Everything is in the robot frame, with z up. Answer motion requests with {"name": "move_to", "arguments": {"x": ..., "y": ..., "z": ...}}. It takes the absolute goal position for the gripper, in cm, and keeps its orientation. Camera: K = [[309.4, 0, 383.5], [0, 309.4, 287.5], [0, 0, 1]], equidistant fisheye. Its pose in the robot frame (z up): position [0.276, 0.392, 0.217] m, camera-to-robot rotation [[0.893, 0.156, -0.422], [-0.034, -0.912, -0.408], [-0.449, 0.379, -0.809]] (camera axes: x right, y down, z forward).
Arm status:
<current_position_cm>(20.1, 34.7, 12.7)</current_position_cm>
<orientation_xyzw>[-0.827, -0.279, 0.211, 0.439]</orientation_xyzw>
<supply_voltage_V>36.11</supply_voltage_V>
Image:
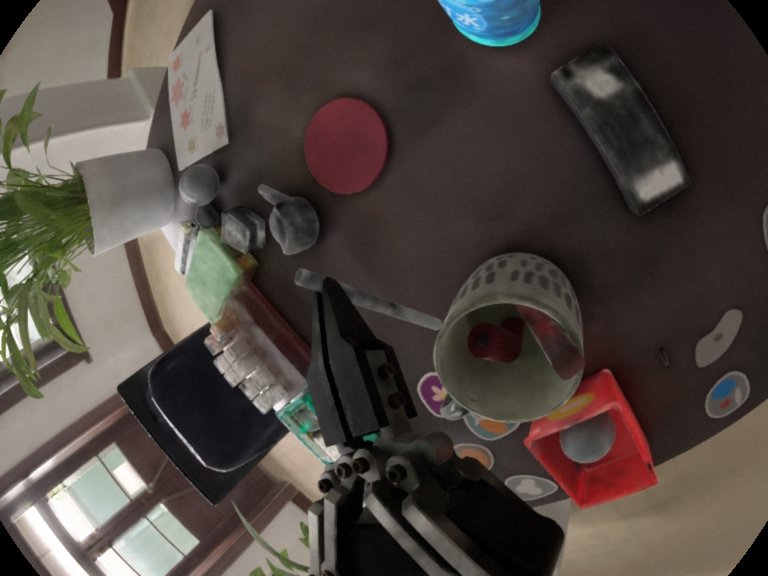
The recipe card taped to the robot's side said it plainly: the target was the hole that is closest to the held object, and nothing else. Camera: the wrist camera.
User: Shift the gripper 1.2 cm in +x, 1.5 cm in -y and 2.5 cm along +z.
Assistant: {"name": "move_to", "arguments": {"x": 21.3, "y": 33.2, "z": 15.2}}
